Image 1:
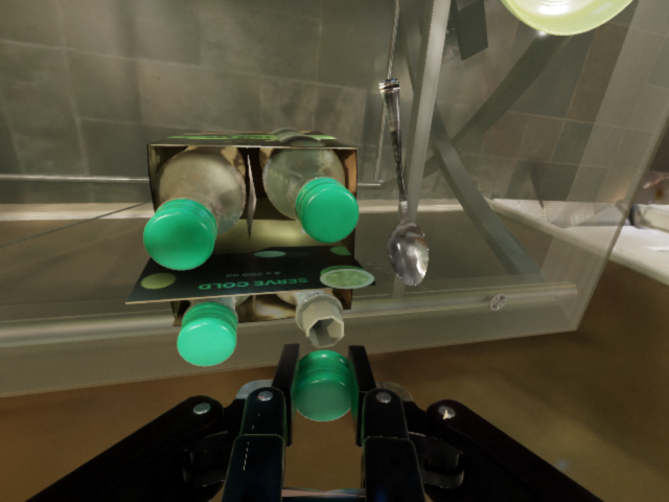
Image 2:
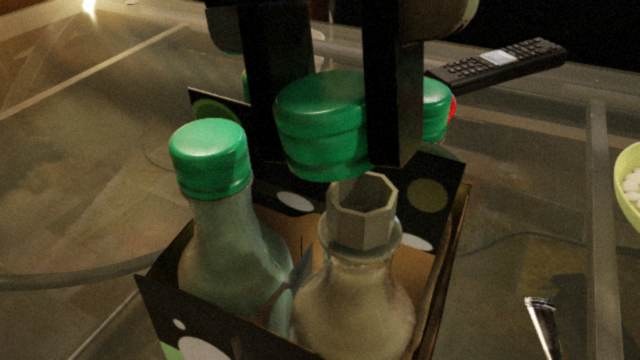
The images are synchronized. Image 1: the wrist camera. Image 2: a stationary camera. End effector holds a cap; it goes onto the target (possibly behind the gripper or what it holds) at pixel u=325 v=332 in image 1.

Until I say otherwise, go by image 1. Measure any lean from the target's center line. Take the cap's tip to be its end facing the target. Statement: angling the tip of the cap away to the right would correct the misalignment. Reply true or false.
false
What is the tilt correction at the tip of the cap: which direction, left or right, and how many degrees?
Left, 12°
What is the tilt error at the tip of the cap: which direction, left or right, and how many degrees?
Right, 12°
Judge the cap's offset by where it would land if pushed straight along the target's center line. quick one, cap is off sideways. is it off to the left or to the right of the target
to the left
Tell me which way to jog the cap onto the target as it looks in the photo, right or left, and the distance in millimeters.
Right, 6.3 millimeters
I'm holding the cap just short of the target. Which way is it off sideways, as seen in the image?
Left.
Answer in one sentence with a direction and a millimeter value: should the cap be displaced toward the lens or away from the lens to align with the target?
It should be displaced 6.2 mm toward the lens.
